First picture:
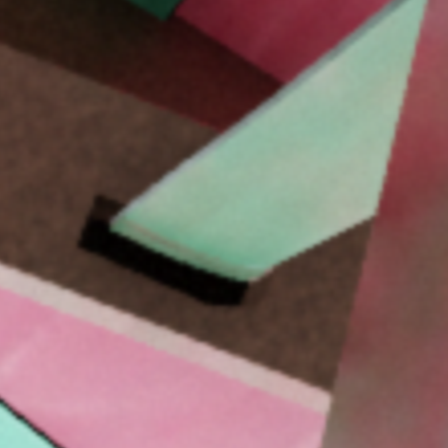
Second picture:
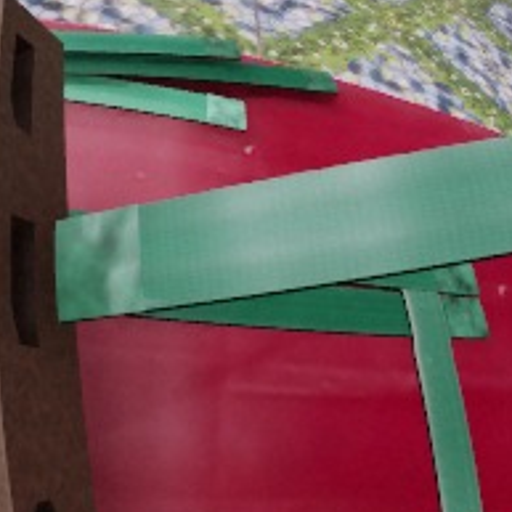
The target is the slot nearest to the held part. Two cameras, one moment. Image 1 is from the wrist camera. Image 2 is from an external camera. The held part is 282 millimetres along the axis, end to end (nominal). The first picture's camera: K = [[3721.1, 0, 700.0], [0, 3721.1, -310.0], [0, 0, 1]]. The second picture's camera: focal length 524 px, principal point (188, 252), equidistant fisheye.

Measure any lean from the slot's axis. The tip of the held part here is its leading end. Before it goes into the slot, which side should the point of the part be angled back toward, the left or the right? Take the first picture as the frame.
It should be angled back toward the right.
